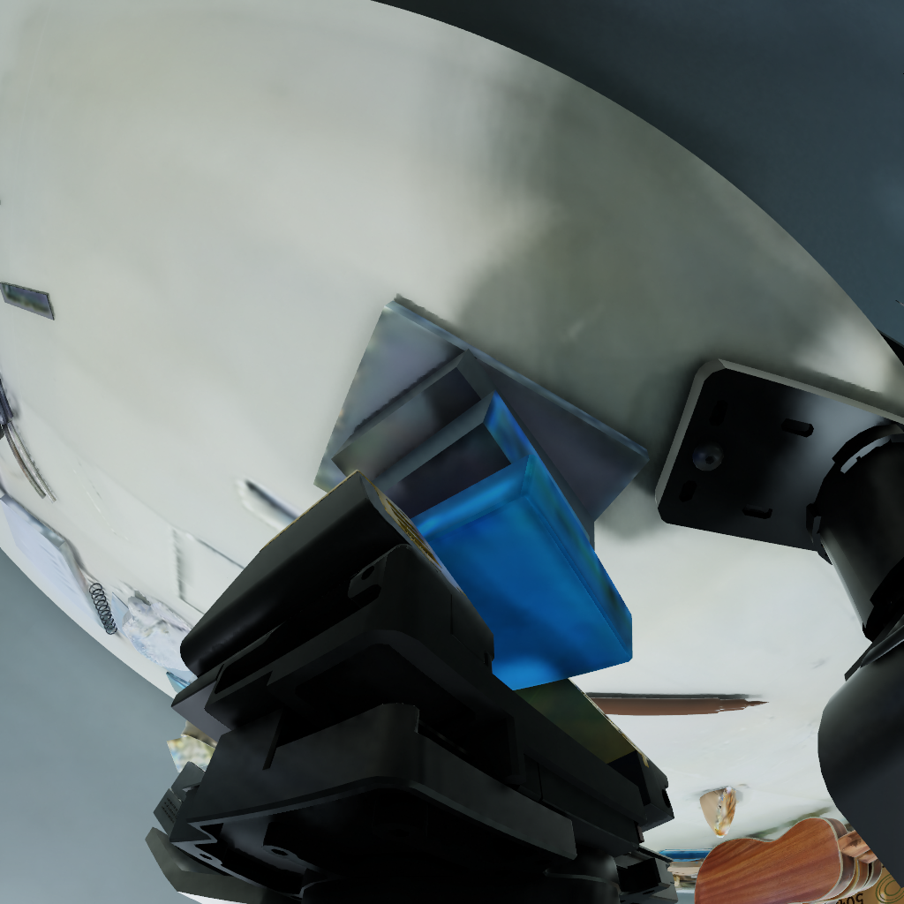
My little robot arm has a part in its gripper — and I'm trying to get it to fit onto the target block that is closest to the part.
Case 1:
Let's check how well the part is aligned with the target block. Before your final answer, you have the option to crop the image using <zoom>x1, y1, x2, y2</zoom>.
<zoom>230, 280, 750, 800</zoom>
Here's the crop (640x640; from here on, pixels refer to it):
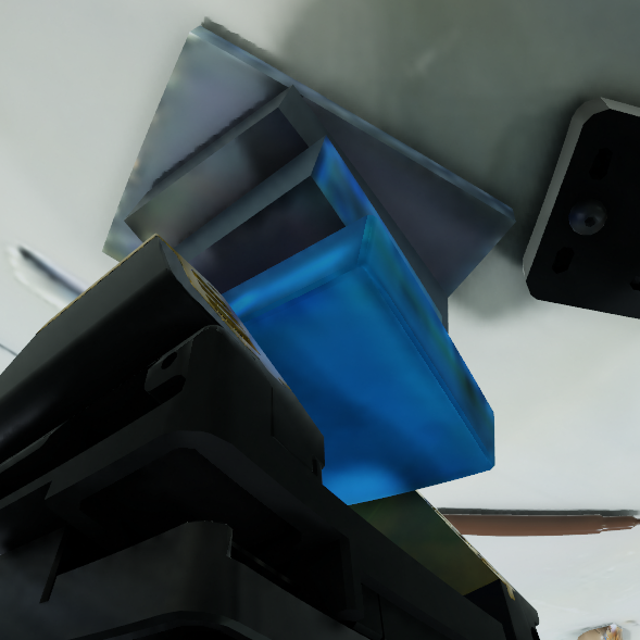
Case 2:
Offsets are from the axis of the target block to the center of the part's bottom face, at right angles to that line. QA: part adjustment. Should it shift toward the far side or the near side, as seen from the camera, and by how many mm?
Near side, 4.6 mm
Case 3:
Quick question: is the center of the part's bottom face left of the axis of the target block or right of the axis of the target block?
Right
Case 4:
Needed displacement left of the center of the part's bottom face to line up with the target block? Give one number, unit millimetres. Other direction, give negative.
6.1
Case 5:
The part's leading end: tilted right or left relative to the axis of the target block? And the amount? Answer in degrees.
Right, 1°
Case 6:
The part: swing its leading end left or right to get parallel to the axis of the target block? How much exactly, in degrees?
Left, 1°
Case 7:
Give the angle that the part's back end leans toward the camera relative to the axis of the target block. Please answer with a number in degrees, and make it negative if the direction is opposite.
0
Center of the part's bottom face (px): (287, 385)
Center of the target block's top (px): (280, 334)
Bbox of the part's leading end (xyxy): [93, 210, 509, 483]
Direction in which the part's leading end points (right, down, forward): [0.25, -0.50, 0.83]
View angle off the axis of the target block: 45°
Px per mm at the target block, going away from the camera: 2.5
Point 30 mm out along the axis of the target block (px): (252, 415)
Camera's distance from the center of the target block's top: 16.2 cm
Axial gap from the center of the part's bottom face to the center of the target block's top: 13.4 mm
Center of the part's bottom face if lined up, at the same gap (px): (268, 368)
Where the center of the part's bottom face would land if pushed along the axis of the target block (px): (297, 351)
